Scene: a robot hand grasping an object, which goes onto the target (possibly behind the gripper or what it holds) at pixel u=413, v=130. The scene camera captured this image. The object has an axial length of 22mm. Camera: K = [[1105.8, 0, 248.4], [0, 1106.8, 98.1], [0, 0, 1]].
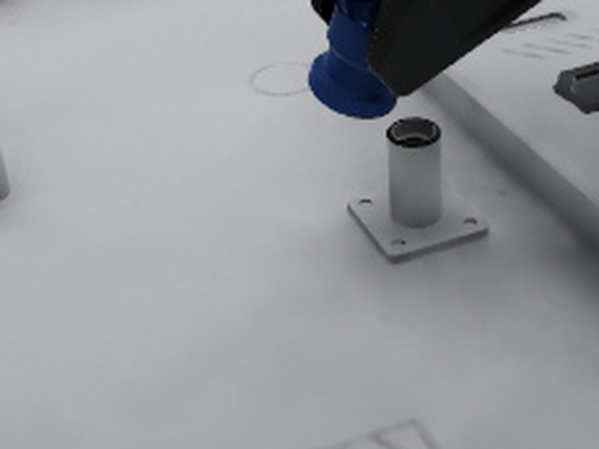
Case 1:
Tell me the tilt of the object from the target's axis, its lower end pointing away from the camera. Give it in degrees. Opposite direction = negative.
+5.7
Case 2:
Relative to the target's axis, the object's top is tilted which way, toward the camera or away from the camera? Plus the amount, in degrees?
5.7° toward
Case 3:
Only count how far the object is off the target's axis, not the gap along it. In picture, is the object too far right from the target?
No
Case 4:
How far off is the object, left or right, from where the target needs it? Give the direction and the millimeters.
9 mm left
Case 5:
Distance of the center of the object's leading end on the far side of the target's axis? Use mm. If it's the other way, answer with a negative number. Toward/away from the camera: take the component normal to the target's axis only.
+3
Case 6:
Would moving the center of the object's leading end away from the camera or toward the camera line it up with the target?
toward
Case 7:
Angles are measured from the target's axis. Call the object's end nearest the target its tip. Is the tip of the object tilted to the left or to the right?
The tip is tilted to the left.
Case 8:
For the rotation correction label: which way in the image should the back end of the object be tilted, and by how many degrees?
Left, 20.0°
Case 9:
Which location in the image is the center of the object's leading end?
(350, 92)
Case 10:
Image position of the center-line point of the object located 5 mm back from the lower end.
(360, 66)
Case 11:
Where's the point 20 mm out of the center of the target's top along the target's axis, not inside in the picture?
(409, 11)
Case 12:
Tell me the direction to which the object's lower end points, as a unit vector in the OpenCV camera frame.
[-0.24, 0.79, 0.57]
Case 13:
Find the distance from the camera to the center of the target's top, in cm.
17.2 cm
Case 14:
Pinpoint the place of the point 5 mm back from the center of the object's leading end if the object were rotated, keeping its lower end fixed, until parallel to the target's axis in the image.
(349, 63)
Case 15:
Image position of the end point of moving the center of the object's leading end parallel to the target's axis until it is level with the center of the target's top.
(352, 122)
